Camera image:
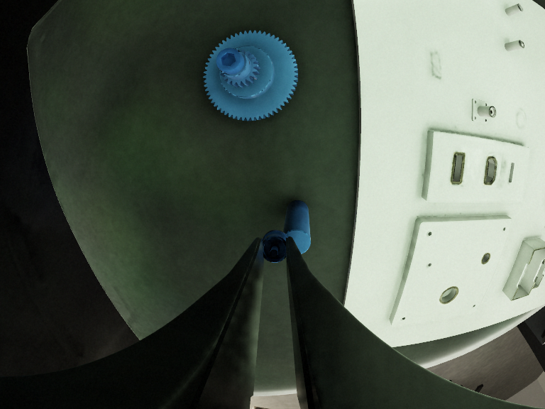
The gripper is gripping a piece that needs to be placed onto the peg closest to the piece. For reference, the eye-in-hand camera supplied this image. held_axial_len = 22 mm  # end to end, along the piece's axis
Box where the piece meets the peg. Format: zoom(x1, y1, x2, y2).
zoom(220, 210, 330, 320)
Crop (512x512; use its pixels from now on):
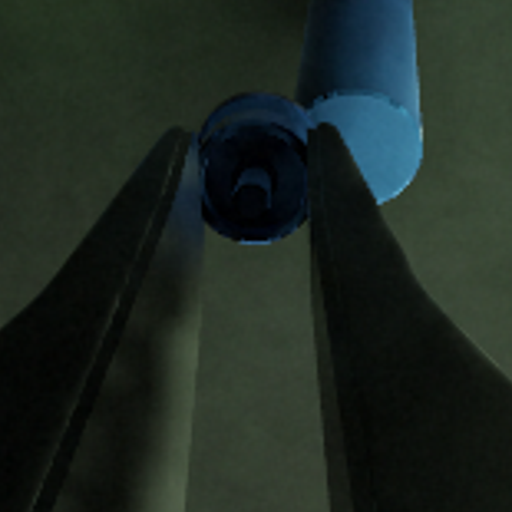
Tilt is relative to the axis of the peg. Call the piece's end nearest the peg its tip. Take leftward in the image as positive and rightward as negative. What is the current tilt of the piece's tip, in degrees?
2°
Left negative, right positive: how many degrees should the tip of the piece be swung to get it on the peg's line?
2°
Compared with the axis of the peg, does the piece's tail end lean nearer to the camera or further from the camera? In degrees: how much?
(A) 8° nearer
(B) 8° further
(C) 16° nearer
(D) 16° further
C
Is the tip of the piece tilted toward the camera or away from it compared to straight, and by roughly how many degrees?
Away from the camera, 16°
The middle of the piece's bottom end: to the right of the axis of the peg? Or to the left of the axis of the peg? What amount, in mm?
left, 10.9 mm
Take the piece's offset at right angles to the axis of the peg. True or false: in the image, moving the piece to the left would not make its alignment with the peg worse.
False
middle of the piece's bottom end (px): (259, 151)
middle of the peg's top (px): (354, 151)
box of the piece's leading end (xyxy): [196, 89, 322, 211]
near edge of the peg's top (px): (363, 90)
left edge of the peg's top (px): (286, 143)
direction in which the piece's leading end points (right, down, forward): [0.05, -0.07, 1.00]
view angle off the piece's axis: 13°
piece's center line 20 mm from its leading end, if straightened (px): (239, 247)
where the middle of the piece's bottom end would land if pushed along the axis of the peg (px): (262, 138)
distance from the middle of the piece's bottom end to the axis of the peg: 10.9 mm
